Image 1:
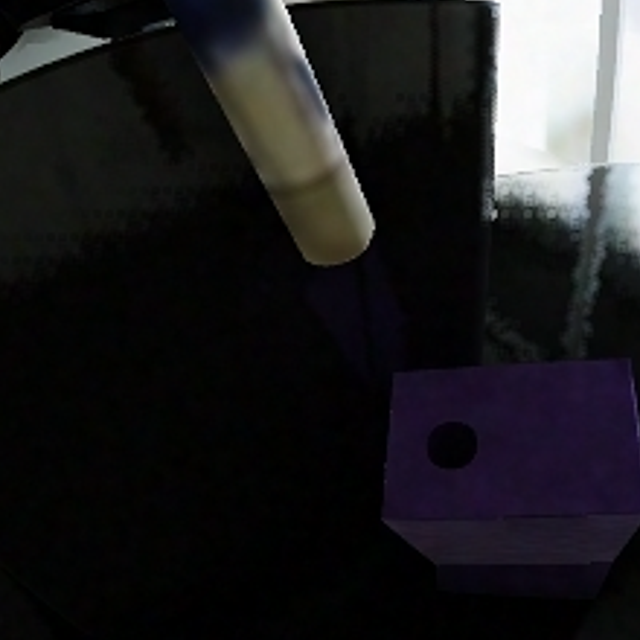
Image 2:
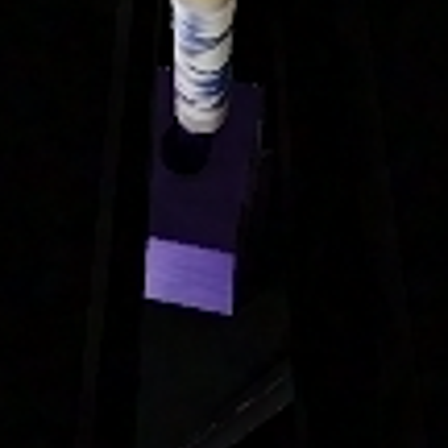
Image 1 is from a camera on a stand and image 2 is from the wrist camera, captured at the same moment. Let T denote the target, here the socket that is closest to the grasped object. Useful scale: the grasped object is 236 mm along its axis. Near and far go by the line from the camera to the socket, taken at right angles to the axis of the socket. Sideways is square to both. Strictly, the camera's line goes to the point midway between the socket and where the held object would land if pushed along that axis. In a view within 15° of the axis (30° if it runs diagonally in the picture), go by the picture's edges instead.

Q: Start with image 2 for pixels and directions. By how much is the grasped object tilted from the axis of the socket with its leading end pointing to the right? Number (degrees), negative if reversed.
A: -1
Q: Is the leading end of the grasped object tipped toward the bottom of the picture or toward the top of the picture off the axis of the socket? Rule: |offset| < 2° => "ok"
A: Up
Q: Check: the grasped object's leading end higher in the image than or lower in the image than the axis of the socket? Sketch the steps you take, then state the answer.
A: Leading end at [202, 107], socket at [185, 148]
Gap along the axis ≈ 39.9 mm
Pushed straight in, it lands at [203, 181]
Its miss has a component of 32.8 px toward the bottom of the picture
Scale that way ≈ 6.68 px/mm
Offset = 32.8 / 6.68 = 4.9 mm
So: Lower
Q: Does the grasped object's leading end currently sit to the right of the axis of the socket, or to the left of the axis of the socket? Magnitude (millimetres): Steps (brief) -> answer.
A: Leading end at [202, 107], socket at [185, 148]
Gap along the axis ≈ 39.9 mm
Pushed straight in, it lands at [203, 181]
Its miss has a component of 19.0 px to the right
Scale that way ≈ 6.39 px/mm
Offset = 19.0 / 6.39 = 3.0 mm
So: 3.0 mm right
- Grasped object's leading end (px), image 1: [341, 245]
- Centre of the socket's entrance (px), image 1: [452, 445]
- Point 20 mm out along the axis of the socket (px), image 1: [423, 381]
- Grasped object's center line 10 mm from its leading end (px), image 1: [301, 161]
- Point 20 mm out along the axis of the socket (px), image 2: [183, 111]
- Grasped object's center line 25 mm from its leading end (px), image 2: [203, 68]
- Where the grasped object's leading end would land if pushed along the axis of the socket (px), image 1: [429, 420]
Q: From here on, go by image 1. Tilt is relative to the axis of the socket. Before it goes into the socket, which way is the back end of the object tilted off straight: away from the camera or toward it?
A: The back end is tilted 5° away from the camera.
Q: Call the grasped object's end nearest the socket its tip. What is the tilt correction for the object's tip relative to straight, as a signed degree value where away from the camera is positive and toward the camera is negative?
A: +5°
